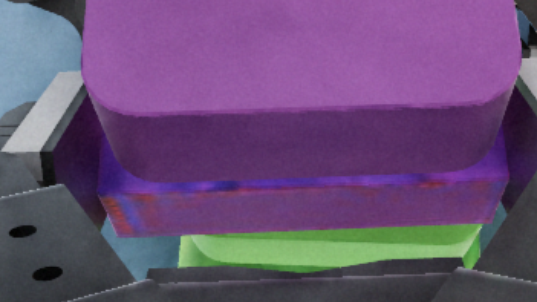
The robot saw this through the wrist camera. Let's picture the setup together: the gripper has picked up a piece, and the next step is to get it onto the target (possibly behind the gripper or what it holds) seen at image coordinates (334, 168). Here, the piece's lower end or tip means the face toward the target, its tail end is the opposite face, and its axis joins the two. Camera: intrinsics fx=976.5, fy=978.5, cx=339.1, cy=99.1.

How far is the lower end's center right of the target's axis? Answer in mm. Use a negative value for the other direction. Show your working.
Lower end at x=303, y=148, target at x=334, y=168
Gap along the axis ≈ 18.2 mm
Pushed straight on, it lands at x=305, y=179
Its miss has a component of 29.1 px left
Scale that way ≈ 5.11 px/mm
Offset = 29.1 / 5.11 = 5.7 mm
Answer: -5.7
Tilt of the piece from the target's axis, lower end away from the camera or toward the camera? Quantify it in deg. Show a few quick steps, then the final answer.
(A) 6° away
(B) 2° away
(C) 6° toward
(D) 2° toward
Lower end at x=303, y=148
30 mm back along its center line: x=301, y=61
If it were straight, that would be at x=300, y=79
The difference has a component of 18.6 px away from the camera
At about 6.08 px/mm, that's 18.6 / 6.08 = 3.1 mm
Its tail end leans asin(3.1 / 30) = 6° that way, so its lower end points toward the camera
Answer: C
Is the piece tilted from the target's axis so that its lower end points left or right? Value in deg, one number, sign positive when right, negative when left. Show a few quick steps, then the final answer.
Lower end at x=303, y=148
30 mm back along its center line: x=301, y=61
If it were straight, that would be at x=300, y=79
The difference has a component of 1.0 px right
At about 6.66 px/mm, that's 1.0 / 6.66 = 0.2 mm
Its tail end leans asin(0.2 / 30) = 0° that way
Answer: 0
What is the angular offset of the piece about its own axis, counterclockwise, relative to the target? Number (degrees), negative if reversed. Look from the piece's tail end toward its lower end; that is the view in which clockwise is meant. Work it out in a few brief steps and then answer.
Across its lower end, its midline runs from x=122, y=153 to x=482, y=142
Matched to the target, that would run from x=123, y=141 to x=483, y=154
So it's rolled about 4° counterclockwise
Answer: 4
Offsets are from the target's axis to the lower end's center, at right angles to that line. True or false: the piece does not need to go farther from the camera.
False
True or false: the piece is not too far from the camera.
True
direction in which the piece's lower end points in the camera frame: [-0.02, 0.48, 0.88]
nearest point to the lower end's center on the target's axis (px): x=335, y=135
